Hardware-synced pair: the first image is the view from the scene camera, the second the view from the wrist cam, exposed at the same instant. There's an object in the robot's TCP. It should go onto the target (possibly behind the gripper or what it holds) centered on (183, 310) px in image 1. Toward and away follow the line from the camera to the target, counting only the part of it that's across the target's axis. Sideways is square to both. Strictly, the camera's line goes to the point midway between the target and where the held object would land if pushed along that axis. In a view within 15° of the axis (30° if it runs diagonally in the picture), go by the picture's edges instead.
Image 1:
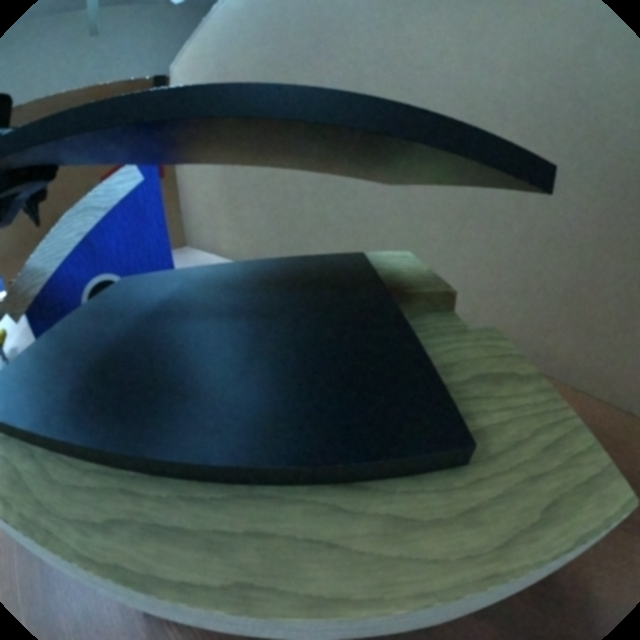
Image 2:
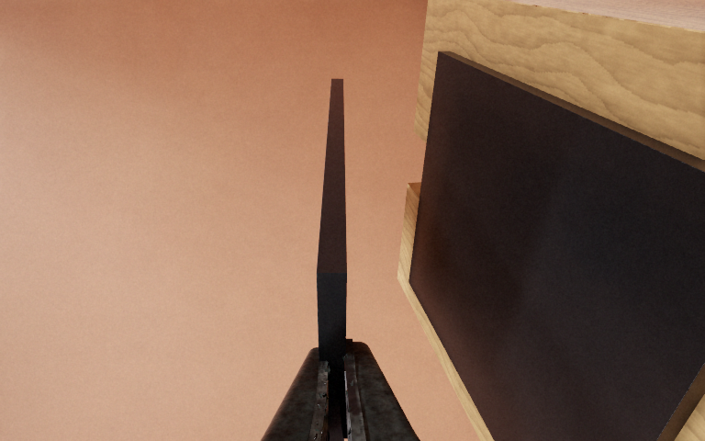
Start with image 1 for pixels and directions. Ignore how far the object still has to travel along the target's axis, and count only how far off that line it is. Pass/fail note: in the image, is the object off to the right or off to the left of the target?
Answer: Off to the right
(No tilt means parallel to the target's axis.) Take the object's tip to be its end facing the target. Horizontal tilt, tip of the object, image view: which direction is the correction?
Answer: Right
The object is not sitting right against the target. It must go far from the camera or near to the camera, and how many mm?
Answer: Near to the camera, by 6.9 mm.
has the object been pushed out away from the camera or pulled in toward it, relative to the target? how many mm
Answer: pushed out away from the camera, 6.9 mm
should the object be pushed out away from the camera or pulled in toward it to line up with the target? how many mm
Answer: pulled in toward the camera, 6.9 mm
